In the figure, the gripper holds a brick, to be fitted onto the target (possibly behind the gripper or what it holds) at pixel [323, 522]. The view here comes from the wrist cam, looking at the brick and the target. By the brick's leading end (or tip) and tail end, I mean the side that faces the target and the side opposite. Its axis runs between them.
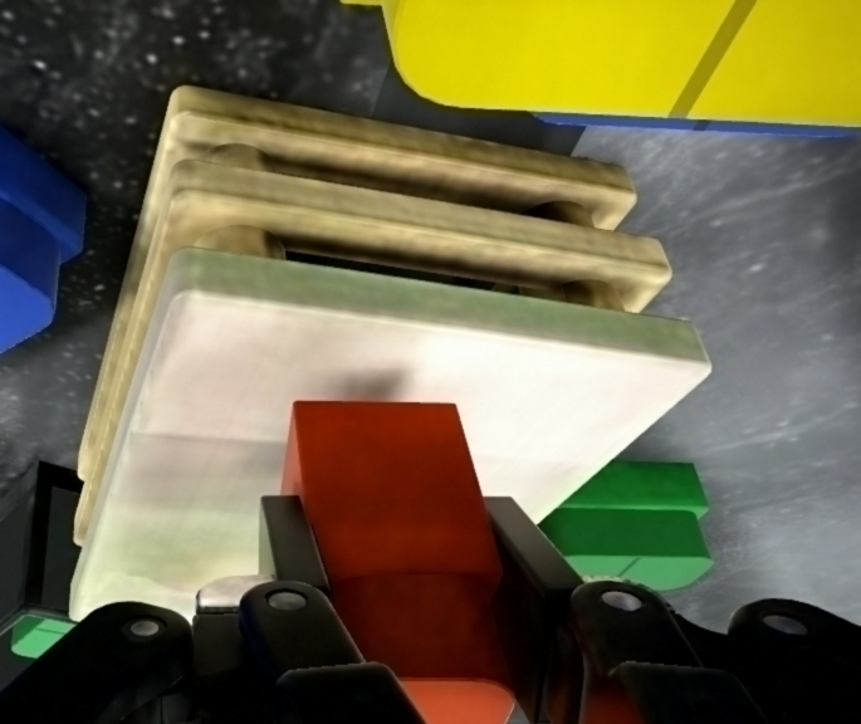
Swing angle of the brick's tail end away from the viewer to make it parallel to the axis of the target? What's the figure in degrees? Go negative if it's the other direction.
11.2

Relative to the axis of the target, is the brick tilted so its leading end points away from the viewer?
yes

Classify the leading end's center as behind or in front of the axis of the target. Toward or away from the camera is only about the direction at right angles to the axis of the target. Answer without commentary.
in front

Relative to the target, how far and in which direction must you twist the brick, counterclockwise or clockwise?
Twist it 11.4° clockwise.

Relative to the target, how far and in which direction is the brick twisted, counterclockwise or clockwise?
It's twisted 11.4° counterclockwise.

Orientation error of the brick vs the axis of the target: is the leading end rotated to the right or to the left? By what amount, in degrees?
left, 1.1°

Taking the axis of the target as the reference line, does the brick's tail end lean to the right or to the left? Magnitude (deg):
right, 1.1°

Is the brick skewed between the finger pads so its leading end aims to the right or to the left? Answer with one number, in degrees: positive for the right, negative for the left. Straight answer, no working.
-0.6

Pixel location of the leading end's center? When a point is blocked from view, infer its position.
(332, 592)

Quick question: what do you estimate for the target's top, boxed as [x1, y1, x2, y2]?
[64, 290, 724, 643]

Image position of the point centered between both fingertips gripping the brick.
(382, 546)

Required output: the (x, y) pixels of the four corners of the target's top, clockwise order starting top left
(173, 290), (724, 367), (402, 643), (64, 622)

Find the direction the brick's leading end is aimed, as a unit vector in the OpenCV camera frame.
[-0.02, -0.68, 0.73]

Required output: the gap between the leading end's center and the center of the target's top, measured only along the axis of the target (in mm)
21.7 mm

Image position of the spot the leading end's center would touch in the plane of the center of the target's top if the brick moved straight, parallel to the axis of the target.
(323, 507)
